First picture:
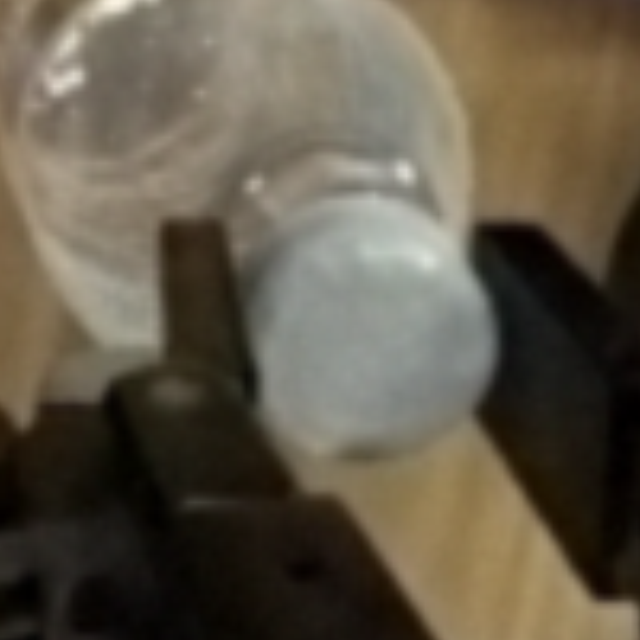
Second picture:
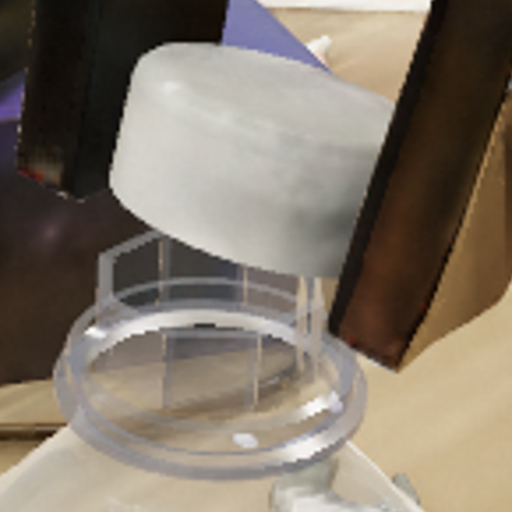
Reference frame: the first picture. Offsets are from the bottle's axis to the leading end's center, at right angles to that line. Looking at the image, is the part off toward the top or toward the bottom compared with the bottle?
It's off toward the bottom of the image.
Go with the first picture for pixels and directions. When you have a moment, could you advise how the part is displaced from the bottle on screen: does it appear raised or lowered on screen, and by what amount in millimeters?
Lowered, 2.6 mm
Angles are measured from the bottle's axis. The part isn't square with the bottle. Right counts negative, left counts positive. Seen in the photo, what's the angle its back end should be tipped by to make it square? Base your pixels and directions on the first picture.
-6°
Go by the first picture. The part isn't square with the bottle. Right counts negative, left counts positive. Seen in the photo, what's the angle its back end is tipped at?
6°
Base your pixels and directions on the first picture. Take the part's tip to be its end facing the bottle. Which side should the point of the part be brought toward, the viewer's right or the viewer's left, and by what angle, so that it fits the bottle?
The viewer's left, 6°
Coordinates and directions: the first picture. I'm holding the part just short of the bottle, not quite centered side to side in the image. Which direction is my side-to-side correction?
Rightward.
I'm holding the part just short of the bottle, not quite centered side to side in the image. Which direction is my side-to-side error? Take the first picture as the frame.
Leftward.
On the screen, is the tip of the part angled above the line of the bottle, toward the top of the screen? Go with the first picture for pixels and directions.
Yes
